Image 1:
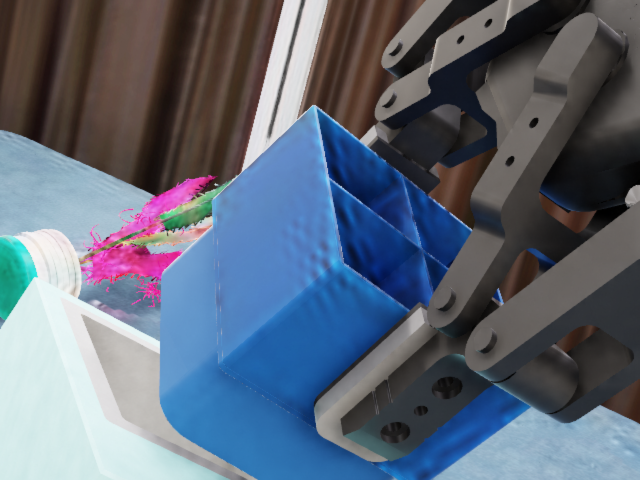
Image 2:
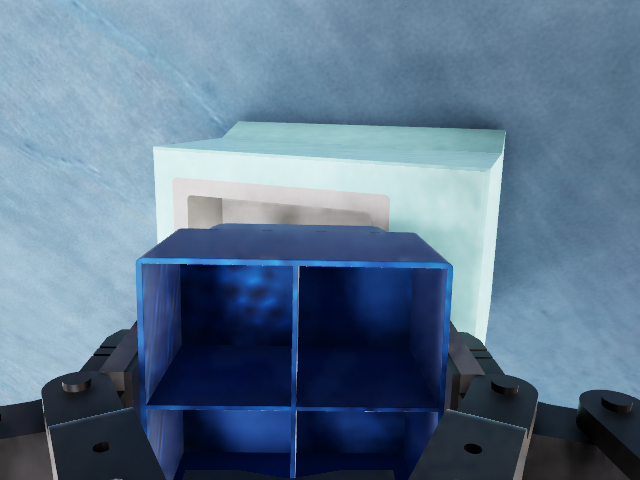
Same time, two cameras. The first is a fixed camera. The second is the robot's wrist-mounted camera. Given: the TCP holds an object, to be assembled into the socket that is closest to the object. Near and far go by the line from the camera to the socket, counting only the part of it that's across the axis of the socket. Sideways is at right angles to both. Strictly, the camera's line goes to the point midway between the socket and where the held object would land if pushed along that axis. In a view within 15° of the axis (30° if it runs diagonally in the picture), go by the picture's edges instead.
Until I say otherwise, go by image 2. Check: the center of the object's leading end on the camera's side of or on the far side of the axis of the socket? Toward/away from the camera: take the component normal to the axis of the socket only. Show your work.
Image 2: leading end at (297, 320), socket at (273, 298)
Image 1: leading end at (250, 391), socket at (203, 413)
Let g be the gap along the axis, d the offset away from image 2's camera, and s the offset downward in image 2
s ≈ 10.4 mm
In image 2 it looks -1.7 mm out along the axis: 0.52 g + 0.85 d - 0.04 s = -1.7
In image 1 it looks 11.2 mm out along the axis: 0.97 g + 0.09 d - 0.24 s = 11.2
Solving: g = 15.1 mm, d = -10.8 mm
=> Camera's side
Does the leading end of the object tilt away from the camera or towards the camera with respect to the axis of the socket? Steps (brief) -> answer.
Leading end at (297, 320)
50 mm back along its center line: (294, 389)
If it were straight, that would be at (213, 396)
The difference has a component of 56.5 px towards the camera
At about 3.54 px/mm, that's 56.5 / 3.54 = 16.0 mm
Its back end leans asin(16.0 / 50) = 19° that way, so its leading end points away from the camera
=> Away
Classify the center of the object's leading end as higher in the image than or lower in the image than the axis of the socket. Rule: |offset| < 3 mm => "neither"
Lower
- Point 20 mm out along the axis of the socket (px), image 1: (245, 351)
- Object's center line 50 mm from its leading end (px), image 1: (392, 272)
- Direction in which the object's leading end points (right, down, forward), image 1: [-0.70, 0.61, 0.38]
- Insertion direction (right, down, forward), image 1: [-0.56, 0.82, 0.09]
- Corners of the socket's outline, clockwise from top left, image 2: (187, 194), (371, 212), (362, 404), (192, 368)
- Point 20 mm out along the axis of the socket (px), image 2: (246, 318)
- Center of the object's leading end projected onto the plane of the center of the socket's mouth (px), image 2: (314, 304)
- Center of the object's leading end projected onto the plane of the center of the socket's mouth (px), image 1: (217, 439)
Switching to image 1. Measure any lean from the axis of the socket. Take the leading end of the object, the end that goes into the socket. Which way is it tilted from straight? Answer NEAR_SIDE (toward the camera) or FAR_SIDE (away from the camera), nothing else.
FAR_SIDE
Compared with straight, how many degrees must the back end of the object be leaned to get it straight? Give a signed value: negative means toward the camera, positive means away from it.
+18°
